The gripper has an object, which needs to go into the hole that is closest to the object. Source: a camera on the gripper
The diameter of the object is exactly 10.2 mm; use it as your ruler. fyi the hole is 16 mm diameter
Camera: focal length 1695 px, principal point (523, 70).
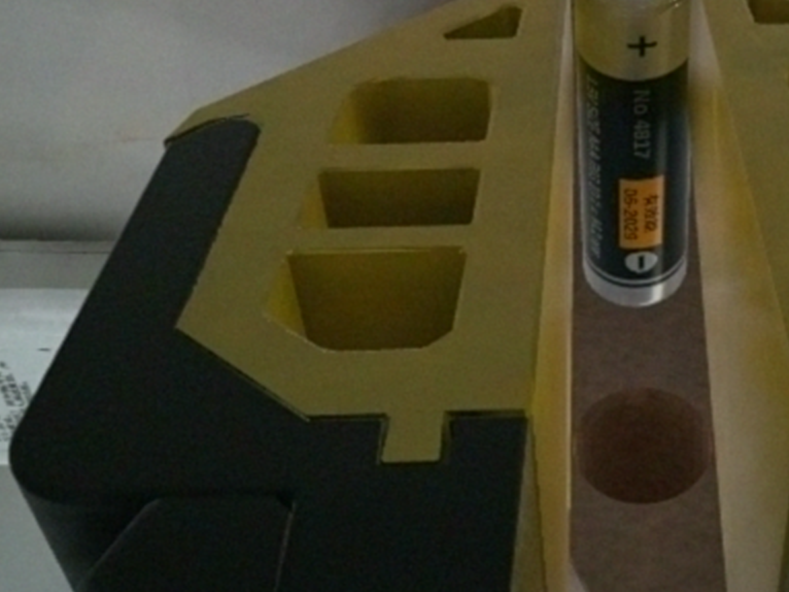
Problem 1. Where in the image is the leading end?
(634, 268)

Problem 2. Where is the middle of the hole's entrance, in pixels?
(642, 444)

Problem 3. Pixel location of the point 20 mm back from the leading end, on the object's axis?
(634, 137)

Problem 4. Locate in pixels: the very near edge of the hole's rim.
(644, 504)

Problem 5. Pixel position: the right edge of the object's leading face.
(686, 267)

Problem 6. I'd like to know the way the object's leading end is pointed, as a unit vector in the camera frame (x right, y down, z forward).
[0.05, 0.68, 0.73]

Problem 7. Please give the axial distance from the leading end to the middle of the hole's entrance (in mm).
34.1

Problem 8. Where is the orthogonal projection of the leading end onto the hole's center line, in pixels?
(632, 244)

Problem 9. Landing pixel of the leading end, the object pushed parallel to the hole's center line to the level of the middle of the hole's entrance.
(644, 467)

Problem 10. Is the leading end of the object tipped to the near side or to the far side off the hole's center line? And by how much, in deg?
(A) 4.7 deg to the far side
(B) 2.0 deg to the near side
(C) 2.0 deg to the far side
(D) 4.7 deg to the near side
A

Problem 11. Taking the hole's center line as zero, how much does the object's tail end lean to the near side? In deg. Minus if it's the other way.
4.7

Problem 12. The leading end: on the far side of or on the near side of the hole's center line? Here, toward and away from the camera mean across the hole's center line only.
near side

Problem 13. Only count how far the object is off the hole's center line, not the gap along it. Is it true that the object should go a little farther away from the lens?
Yes

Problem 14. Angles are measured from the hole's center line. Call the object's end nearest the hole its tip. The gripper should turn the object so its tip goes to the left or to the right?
So the tip goes to the right.
